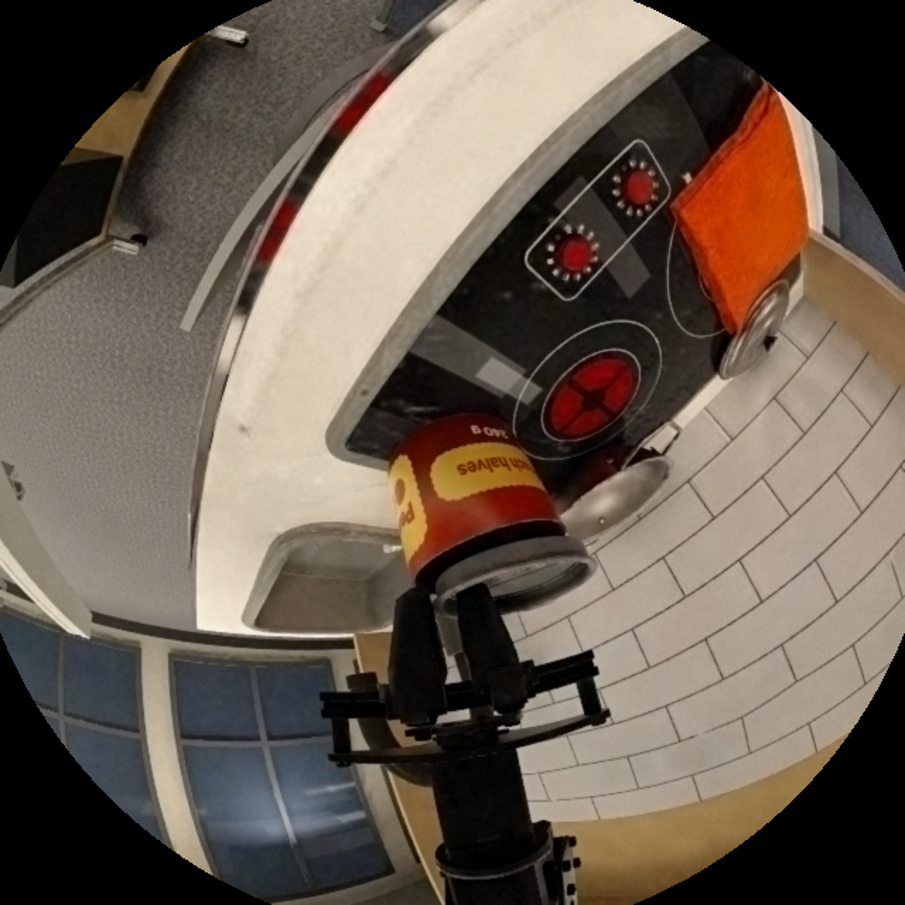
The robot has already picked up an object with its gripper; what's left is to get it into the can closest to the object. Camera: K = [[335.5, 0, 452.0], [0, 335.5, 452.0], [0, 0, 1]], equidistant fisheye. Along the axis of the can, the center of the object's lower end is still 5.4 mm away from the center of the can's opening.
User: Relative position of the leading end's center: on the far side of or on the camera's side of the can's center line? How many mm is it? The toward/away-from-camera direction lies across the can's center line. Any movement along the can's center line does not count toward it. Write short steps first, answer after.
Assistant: Leading end at (511, 571), can at (491, 563)
Gap along the axis ≈ 5.4 mm
Pushed straight in, it lands at (507, 559)
Its miss has a component of 2.4 px away from the camera
Scale that way ≈ 0.76 px/mm
Offset = 2.4 / 0.76 = 3.2 mm
Final answer: Far side, 3.2 mm
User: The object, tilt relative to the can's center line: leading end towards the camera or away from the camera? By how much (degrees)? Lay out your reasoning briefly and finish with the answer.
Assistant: If it were straight, the object would be seen about 74° from end-on
It's seen about 72° from end-on
Its back end leans 74 - 72 = 2° towards the camera, so its leading end points away from the camera
Final answer: Away, 2°
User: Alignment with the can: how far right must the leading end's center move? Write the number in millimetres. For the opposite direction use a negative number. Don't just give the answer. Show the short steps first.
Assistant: Leading end at (511, 571), can at (491, 563)
Gap along the axis ≈ 5.4 mm
Pushed straight in, it lands at (507, 559)
Its miss has a component of 15.4 px right
Scale that way ≈ 2.48 px/mm
Offset = 15.4 / 2.48 = 6.2 mm
Final answer: -6.2
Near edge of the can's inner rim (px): (478, 535)
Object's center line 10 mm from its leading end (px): (517, 594)
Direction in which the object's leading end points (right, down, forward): [-0.16, -0.74, 0.65]
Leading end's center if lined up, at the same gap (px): (496, 575)
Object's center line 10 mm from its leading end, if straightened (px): (520, 593)
